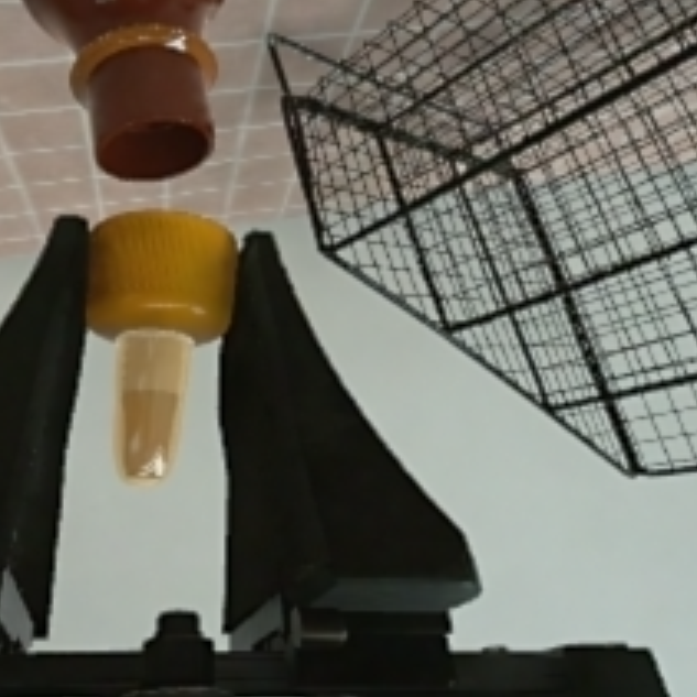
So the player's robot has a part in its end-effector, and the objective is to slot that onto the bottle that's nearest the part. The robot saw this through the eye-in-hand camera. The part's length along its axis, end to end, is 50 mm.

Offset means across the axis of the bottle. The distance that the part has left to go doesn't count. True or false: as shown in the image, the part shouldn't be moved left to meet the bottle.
True
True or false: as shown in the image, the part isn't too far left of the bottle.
False
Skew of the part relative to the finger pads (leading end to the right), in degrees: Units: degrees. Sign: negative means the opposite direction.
0
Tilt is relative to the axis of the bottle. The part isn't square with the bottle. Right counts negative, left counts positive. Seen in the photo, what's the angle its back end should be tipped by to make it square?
-12°
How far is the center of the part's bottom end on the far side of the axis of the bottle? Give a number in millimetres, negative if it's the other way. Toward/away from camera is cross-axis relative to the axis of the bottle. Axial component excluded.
16.0
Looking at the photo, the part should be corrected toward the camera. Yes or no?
Yes
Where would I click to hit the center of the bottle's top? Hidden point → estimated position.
(156, 153)
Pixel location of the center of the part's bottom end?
(163, 242)
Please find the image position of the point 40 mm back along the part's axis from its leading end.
(151, 433)
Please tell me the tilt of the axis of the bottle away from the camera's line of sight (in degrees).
59°
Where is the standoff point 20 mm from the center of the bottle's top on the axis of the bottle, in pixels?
(171, 243)
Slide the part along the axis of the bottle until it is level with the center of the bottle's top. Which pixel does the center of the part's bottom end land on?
(155, 190)
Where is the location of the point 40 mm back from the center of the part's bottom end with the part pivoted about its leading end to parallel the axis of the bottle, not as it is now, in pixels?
(194, 430)
